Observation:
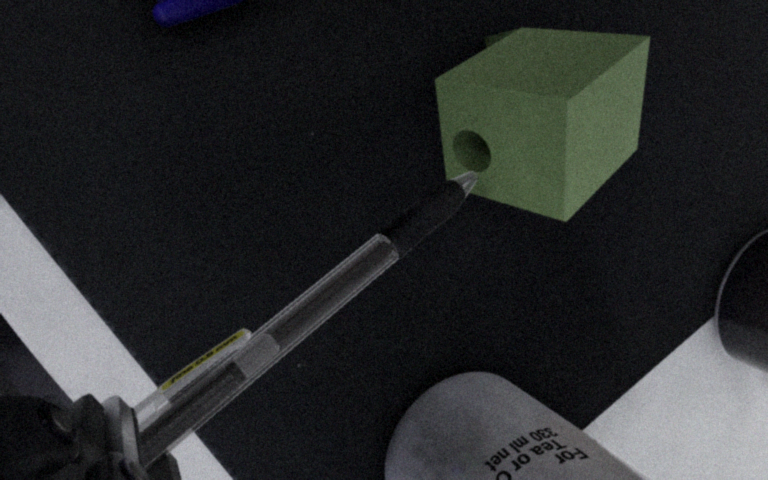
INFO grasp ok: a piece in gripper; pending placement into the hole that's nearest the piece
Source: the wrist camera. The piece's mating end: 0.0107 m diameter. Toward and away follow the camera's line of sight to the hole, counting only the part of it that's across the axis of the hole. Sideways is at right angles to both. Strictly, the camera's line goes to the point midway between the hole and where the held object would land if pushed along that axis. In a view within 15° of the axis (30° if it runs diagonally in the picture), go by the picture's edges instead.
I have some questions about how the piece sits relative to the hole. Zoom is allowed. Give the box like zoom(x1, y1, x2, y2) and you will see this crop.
zoom(370, 120, 530, 280)
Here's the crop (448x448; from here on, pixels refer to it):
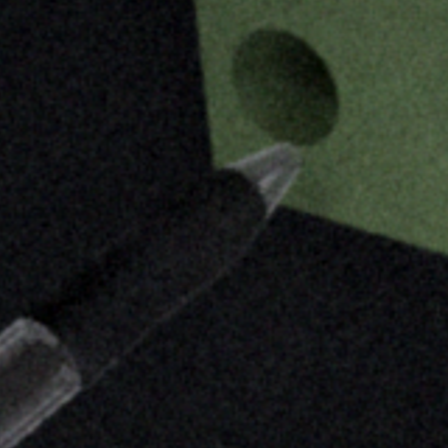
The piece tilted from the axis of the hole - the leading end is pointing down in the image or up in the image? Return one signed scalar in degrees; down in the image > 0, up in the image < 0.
-1
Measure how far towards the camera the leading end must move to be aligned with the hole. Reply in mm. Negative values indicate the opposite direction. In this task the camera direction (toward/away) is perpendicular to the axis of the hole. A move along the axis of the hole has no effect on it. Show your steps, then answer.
Leading end at [291, 154], hole at [284, 88]
Gap along the axis ≈ 7.8 mm
Pushed straight in, it lands at [329, 124]
Its miss has a component of 14.5 px towards the camera
Scale that way ≈ 6.01 px/mm
Offset = 14.5 / 6.01 = 2.4 mm
Final answer: -2.4
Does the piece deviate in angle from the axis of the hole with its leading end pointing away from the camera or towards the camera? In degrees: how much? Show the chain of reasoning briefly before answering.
If it were straight, the piece would be seen about 47° from end-on
It's seen about 55° from end-on
Its tail end leans 55 - 47 = 8° away from the camera, so its leading end points towards the camera
Final answer: Towards, 8°
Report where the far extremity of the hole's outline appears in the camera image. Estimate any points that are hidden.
[249, 116]
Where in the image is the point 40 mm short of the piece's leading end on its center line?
[48, 354]
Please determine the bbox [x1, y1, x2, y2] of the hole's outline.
[232, 28, 338, 146]
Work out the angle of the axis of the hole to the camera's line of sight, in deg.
45°
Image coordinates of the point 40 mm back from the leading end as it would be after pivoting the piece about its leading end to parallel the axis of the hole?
[66, 333]
